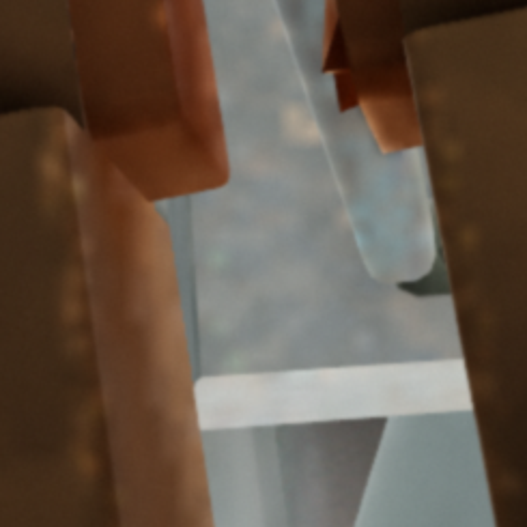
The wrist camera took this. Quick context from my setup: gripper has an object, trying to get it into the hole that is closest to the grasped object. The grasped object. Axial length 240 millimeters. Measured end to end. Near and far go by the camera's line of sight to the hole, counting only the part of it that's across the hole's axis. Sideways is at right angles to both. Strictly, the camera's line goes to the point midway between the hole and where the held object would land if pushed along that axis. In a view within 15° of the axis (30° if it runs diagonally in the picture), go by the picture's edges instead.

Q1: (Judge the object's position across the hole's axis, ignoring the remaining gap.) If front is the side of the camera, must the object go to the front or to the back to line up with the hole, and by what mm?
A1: To the back, 8.7 mm.
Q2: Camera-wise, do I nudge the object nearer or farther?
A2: farther
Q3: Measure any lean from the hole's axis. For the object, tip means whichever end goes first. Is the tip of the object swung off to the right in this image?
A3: Yes.
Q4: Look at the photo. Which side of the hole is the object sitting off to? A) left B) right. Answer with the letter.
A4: A
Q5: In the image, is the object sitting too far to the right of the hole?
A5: No
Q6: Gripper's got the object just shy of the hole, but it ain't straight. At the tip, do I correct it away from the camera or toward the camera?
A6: Toward
